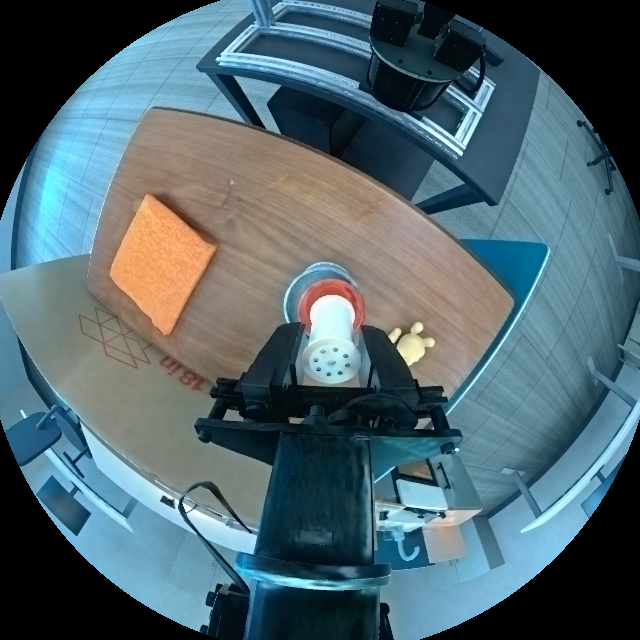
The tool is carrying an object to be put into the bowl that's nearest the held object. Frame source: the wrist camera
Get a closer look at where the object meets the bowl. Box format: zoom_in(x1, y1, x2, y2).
zoom_in(240, 250, 400, 410)
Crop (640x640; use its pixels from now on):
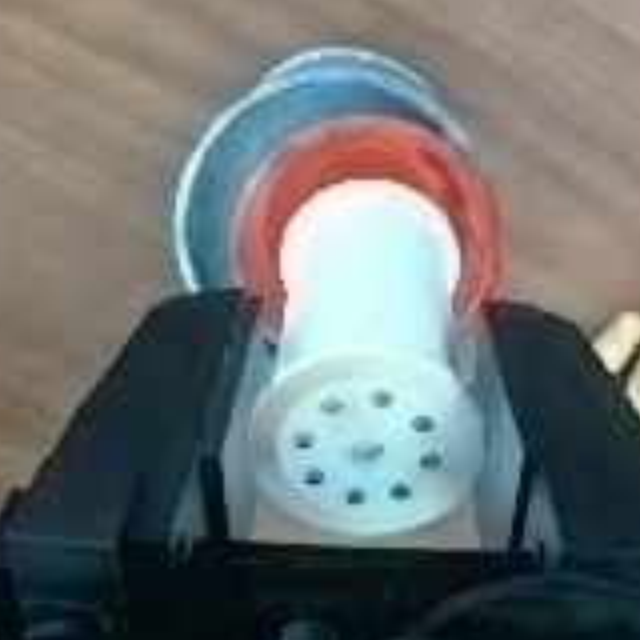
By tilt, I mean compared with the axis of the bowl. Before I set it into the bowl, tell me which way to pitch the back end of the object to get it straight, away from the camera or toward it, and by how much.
Toward the camera by 11°
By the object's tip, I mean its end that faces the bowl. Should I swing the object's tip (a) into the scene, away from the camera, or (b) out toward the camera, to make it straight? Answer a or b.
a
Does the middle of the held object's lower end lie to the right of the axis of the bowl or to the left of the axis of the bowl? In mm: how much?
0.4 mm right
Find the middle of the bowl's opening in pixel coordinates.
[367, 253]
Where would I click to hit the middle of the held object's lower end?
[370, 260]
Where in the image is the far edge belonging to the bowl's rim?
[370, 368]
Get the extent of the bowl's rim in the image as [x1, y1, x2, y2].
[243, 130, 491, 367]
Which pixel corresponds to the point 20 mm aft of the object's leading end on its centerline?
[368, 324]
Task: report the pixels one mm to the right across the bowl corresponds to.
5.8
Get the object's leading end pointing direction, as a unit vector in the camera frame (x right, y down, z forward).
[0.05, -0.48, 0.87]
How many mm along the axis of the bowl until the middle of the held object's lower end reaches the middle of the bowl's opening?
5.4 mm
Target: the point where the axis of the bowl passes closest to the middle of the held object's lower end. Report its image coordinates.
[367, 263]
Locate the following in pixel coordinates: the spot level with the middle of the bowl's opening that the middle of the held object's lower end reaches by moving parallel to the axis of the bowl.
[369, 251]
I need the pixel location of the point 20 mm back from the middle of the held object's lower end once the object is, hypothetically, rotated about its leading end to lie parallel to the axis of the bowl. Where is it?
[371, 301]
